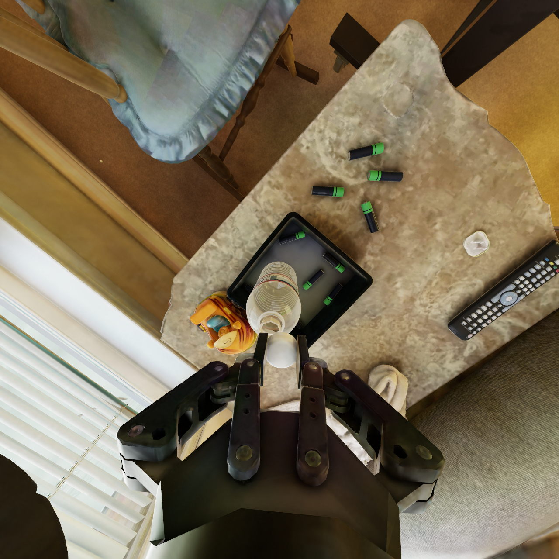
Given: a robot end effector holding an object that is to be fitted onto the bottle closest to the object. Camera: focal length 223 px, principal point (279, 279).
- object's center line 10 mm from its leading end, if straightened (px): (281, 354)
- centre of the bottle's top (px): (270, 330)

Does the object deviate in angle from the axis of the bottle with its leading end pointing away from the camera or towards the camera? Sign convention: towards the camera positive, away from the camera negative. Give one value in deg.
-2

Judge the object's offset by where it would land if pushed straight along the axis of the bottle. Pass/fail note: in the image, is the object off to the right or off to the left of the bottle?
Off to the right

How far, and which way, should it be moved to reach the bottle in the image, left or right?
12 mm left
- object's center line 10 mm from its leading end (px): (281, 353)

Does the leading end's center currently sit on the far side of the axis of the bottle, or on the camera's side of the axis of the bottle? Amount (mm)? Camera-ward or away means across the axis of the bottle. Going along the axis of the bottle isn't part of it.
camera's side, 4 mm

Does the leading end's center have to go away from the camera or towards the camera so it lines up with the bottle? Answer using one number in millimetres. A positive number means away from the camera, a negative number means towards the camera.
4
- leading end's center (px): (281, 346)
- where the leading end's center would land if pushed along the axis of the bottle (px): (282, 328)
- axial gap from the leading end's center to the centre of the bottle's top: 31 mm

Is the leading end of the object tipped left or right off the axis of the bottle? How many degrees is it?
0 degrees
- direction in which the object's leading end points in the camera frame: [0.03, -0.25, 0.97]
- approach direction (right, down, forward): [0.04, -0.28, 0.96]
